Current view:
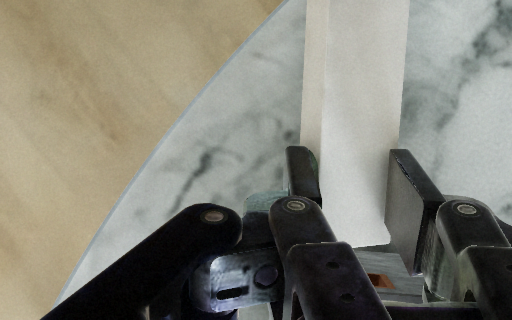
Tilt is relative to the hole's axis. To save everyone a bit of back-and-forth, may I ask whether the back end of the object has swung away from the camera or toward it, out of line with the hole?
Toward
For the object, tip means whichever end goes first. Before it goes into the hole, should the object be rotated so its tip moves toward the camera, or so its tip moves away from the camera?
It should be rotated so its tip moves toward the camera.
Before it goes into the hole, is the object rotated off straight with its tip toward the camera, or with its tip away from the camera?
It's rotated with its tip away from the camera.
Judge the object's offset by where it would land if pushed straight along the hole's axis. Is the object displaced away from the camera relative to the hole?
No
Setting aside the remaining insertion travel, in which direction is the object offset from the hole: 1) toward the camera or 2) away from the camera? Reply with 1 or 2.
1
